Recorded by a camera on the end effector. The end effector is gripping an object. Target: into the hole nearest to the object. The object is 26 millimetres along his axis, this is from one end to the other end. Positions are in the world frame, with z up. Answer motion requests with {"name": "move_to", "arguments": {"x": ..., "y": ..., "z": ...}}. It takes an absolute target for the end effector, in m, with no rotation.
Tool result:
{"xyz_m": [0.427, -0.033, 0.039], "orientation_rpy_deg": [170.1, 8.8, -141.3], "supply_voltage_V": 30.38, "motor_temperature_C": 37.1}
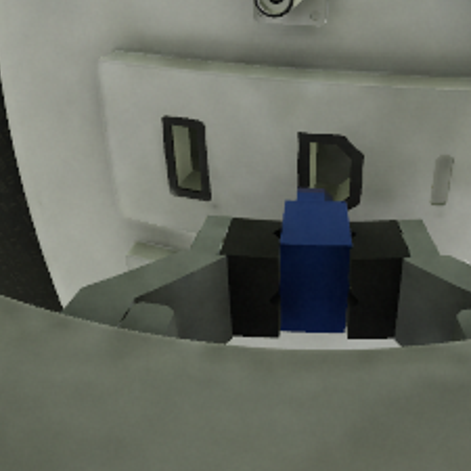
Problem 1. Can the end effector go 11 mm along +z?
{"name": "move_to", "arguments": {"x": 0.427, "y": -0.033, "z": 0.050}}
